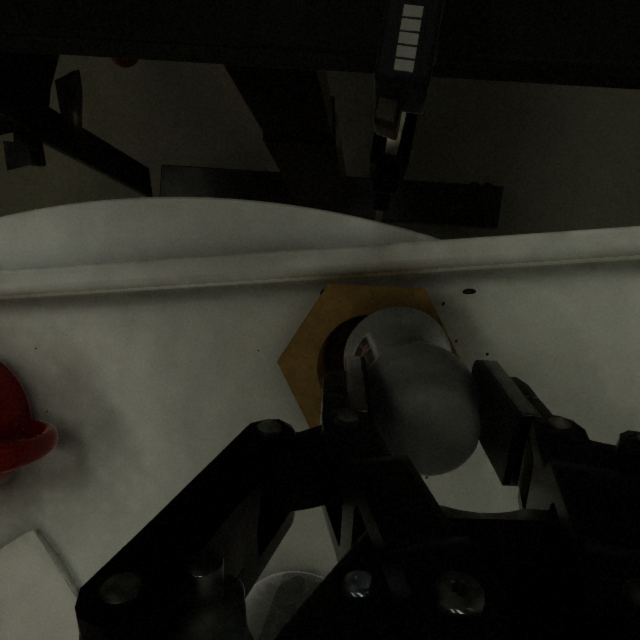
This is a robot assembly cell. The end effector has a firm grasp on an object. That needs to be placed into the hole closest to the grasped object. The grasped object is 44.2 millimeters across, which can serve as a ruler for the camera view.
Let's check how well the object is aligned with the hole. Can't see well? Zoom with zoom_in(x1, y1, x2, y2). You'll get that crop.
zoom_in(280, 180, 560, 460)
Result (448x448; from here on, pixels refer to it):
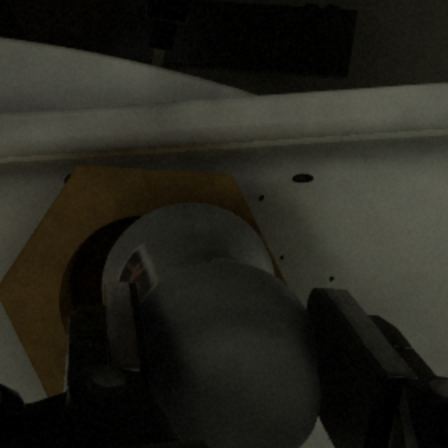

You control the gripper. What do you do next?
Swing the object's back end 5° left and 11° up in the image, pivoting on its leading end. Shift the object 11 mm left and 5 mm down in the image. Then push it straight in.

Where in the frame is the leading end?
(187, 285)

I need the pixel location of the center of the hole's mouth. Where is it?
(145, 301)

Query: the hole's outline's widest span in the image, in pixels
174 px

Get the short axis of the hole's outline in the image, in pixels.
171 px

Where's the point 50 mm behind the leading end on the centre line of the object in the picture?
(223, 362)

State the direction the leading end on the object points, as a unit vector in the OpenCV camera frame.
[0.00, -0.23, 0.97]

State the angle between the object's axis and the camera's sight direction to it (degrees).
20°

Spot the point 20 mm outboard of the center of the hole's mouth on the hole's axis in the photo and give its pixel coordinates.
(145, 313)

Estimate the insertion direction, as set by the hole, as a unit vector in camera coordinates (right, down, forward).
[0.10, -0.05, 0.99]

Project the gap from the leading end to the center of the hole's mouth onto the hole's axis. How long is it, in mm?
Unclear when looking along the axis: probably 0 to 20 mm. A side view would help.

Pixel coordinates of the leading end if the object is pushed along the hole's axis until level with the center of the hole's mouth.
(185, 282)
